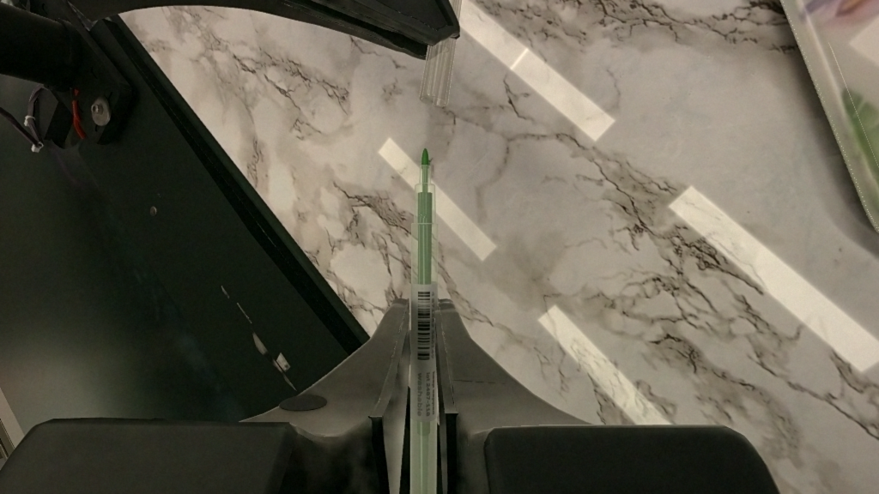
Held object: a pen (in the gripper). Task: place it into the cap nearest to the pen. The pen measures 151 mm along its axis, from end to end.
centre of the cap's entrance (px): [433, 101]
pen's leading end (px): [425, 147]
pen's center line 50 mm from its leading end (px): [424, 287]
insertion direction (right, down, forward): [0.15, -0.99, -0.02]
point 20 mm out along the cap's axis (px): [425, 157]
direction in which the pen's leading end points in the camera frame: [0.01, -1.00, -0.05]
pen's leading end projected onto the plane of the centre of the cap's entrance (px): [432, 101]

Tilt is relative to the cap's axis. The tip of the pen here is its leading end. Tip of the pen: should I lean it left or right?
Right.

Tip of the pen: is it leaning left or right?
Left.
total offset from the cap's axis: 0.5 mm
